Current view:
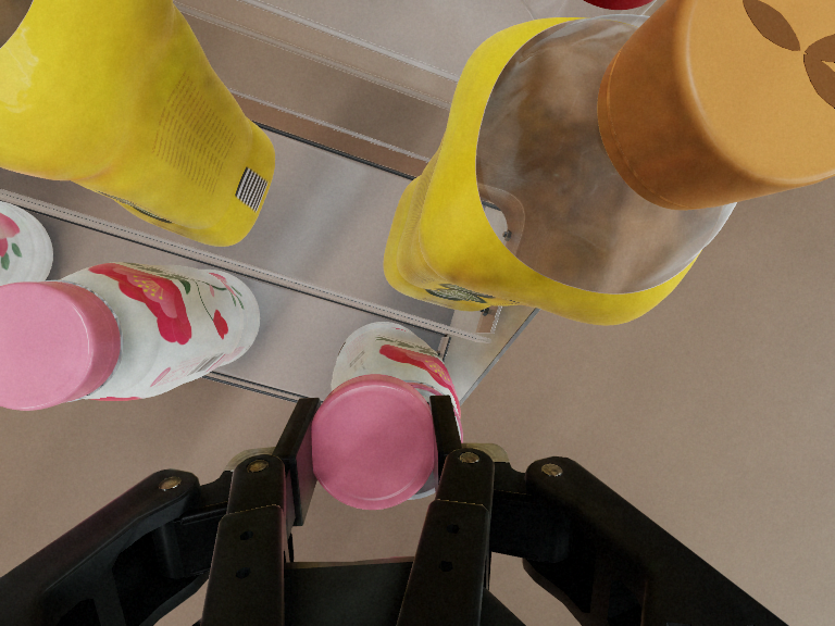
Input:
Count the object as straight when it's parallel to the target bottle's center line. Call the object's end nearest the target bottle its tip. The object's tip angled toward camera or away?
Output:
away
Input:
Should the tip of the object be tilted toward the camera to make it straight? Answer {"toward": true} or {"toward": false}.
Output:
{"toward": true}
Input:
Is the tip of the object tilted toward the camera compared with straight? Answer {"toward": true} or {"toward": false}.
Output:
{"toward": false}
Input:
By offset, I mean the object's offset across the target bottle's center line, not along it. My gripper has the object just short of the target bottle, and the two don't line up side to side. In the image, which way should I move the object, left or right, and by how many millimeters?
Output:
Right, 10.6 mm
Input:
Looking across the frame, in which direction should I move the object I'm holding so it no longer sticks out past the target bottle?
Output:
To the right.
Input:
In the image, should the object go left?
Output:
No
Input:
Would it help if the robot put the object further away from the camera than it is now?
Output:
Yes
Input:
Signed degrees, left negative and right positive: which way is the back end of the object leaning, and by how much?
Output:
-5°
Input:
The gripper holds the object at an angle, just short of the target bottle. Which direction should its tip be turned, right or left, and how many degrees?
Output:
Left, 5 degrees
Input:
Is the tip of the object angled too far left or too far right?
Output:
Too far right
